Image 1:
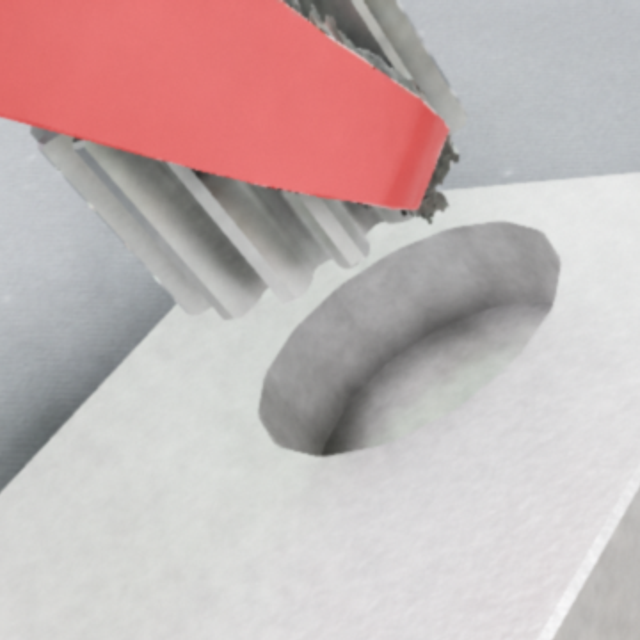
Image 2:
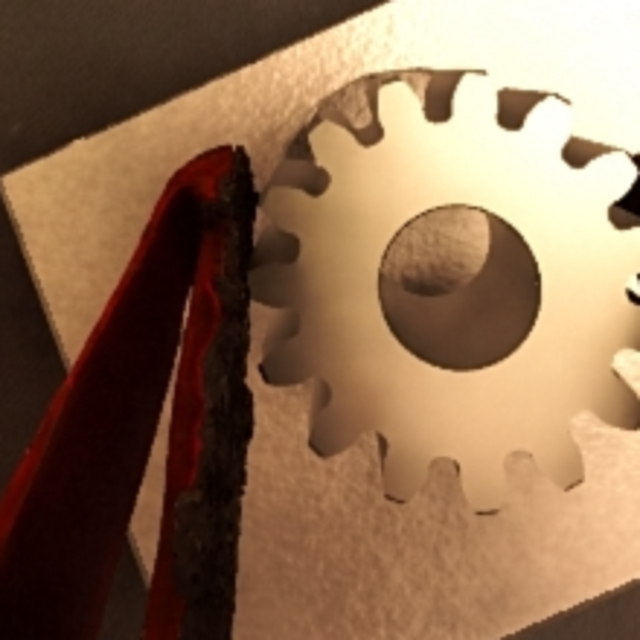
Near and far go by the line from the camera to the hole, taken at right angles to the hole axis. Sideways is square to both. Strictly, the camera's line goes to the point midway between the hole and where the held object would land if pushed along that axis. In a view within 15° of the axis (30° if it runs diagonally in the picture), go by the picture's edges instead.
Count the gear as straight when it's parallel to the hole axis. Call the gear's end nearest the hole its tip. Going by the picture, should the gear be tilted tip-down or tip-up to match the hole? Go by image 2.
tip-down
